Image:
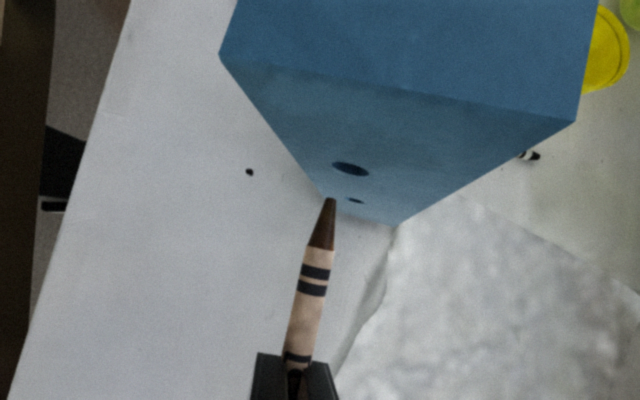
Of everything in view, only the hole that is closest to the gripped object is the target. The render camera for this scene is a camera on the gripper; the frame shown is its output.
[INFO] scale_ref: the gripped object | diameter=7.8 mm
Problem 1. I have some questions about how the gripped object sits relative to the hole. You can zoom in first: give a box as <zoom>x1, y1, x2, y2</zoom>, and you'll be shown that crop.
<zoom>240, 140, 430, 330</zoom>
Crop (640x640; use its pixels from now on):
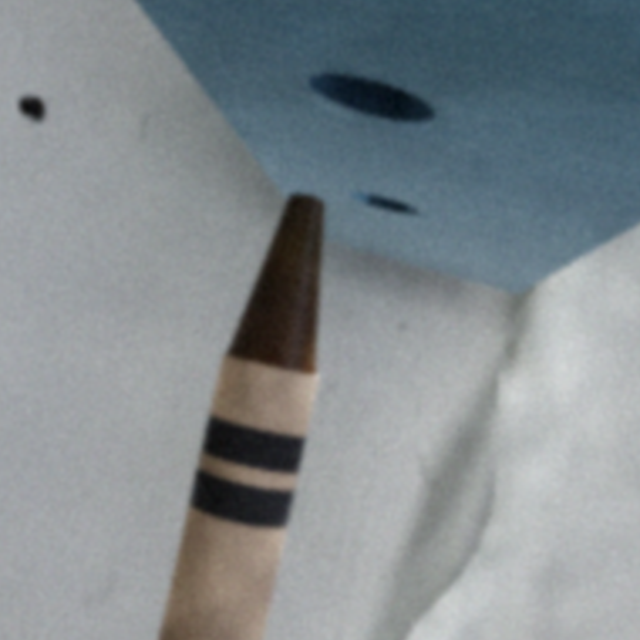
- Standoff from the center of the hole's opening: 7 mm
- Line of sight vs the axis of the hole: 75.5°
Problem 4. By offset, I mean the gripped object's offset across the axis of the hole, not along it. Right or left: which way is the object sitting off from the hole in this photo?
left
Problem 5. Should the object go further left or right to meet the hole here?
right
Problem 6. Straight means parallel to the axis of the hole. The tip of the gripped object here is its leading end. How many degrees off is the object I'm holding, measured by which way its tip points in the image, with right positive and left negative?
-4.1°
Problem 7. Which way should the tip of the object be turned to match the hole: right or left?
Right
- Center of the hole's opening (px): (370, 98)
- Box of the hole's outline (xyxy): [307, 73, 435, 121]
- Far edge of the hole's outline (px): (365, 113)
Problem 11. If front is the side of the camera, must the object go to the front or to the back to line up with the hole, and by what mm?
To the front, 8 mm.
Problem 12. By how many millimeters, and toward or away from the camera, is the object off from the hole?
8 mm away from the camera.
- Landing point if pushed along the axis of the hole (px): (332, 113)
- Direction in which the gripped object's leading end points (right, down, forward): [0.22, -0.97, 0.13]
